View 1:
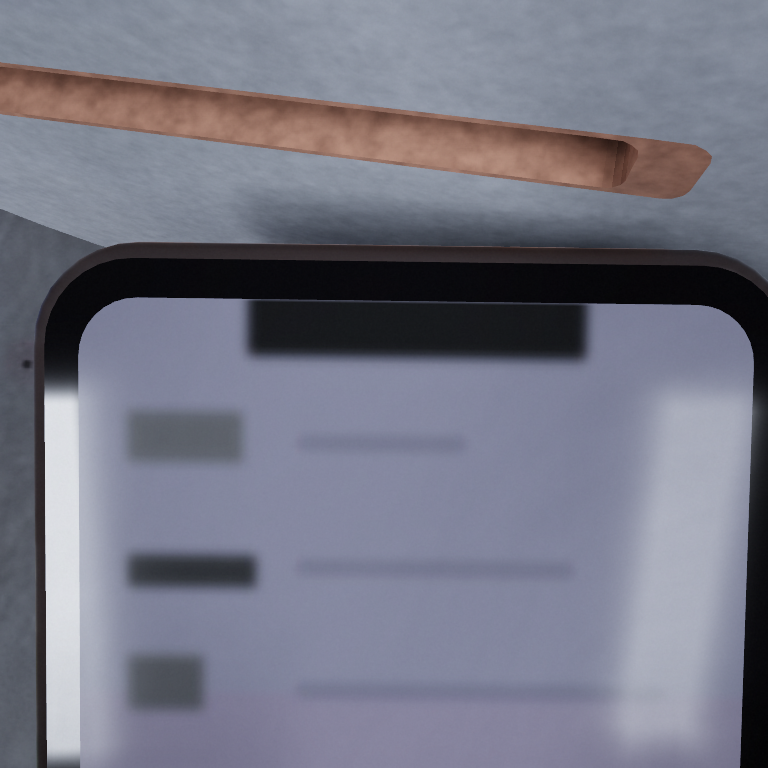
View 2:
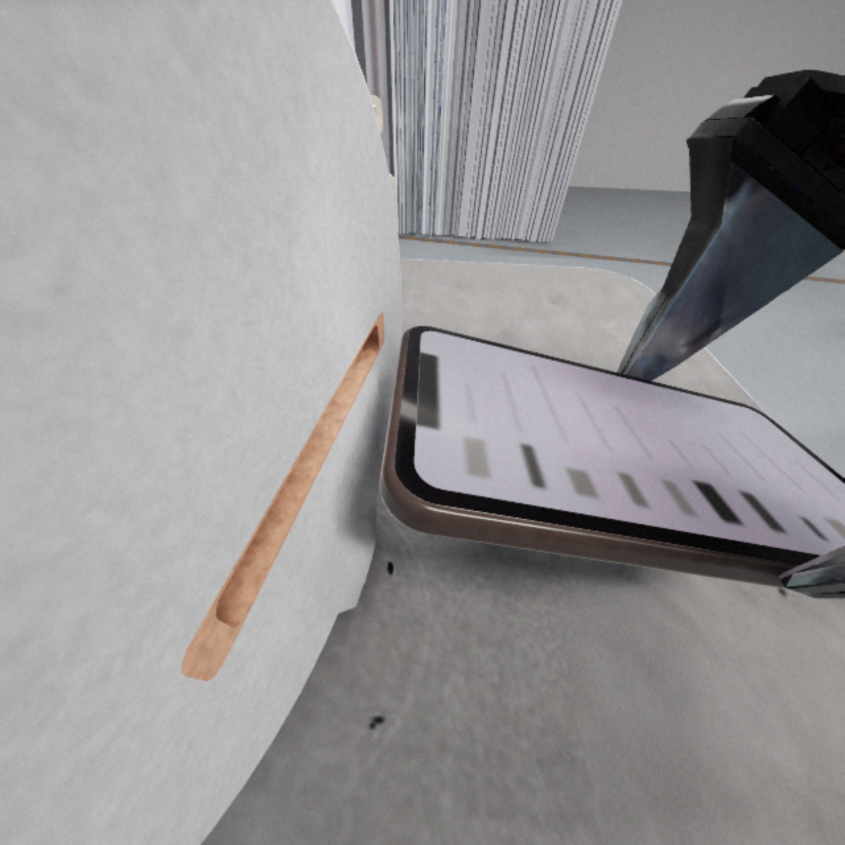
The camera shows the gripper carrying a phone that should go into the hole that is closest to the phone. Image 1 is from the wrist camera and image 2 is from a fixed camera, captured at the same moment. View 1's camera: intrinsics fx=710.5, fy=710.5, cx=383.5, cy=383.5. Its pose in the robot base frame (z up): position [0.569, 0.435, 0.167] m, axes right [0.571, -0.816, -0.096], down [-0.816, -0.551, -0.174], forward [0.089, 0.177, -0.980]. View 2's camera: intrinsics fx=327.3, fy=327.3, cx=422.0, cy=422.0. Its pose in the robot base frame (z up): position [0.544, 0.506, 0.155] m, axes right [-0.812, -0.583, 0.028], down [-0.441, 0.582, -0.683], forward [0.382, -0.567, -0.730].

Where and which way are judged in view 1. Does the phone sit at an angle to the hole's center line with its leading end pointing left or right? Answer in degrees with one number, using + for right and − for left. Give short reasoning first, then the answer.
Leading end at (416, 248)
50 mm back along its center line: (409, 702)
If it were straight, that would be at (326, 732)
The difference has a component of 91.9 px right
At about 9.45 px/mm, that's 91.9 / 9.45 = 9.7 mm
Its tail end leans asin(9.7 / 50) = 11° that way, so its leading end points left
=> -11
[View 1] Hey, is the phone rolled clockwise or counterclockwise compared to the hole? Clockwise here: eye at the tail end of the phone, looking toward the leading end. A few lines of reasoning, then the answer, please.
Across its leading end, its midline runs from (97, 244) to (733, 253)
Matched to the hole, that would run from (114, 250) to (751, 247)
So it's rolled about 7° clockwise
=> clockwise
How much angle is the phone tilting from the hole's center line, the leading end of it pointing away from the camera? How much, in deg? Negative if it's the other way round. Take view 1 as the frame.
-10
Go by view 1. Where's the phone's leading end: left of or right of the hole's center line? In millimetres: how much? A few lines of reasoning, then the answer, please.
Leading end at (416, 248), hole at (250, 121)
Gap along the axis ≈ 10.1 mm
Pushed straight in, it lands at (432, 162)
Its miss has a component of 187.0 px right
Scale that way ≈ 9.24 px/mm
Offset = 187.0 / 9.24 = 20.2 mm
=> right, 20.2 mm
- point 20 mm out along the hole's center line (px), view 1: (209, 297)
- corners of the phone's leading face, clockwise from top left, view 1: (80, 237), (754, 247), (715, 258), (112, 250)
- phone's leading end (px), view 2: (393, 392)
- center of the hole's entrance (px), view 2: (329, 428)
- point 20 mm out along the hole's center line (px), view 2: (412, 442)
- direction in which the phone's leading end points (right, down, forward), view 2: [-0.97, -0.20, -0.14]
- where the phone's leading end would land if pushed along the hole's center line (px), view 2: (358, 387)
